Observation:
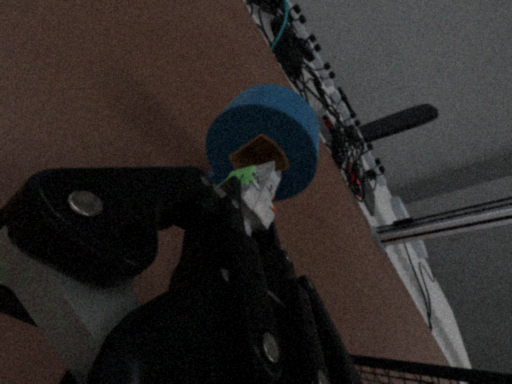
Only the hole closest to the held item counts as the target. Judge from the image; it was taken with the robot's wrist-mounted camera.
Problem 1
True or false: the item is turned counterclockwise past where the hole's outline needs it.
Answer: False
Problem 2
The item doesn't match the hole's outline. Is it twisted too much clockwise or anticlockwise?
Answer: clockwise
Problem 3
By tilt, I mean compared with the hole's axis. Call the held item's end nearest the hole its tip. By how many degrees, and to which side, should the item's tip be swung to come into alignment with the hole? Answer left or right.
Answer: 5 degrees, left
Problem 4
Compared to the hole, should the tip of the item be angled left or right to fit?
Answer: Left.
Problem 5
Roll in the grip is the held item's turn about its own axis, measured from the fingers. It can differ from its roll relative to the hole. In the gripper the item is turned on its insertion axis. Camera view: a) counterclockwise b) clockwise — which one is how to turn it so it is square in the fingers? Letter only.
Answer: a
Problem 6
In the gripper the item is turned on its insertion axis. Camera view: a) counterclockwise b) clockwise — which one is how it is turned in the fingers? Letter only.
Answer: b
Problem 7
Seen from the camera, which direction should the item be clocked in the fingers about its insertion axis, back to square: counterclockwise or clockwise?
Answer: counterclockwise
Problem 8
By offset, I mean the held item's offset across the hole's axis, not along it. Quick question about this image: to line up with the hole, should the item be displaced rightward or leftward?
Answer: It should be displaced leftward.
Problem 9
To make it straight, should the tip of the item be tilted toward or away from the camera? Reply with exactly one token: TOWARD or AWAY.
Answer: AWAY
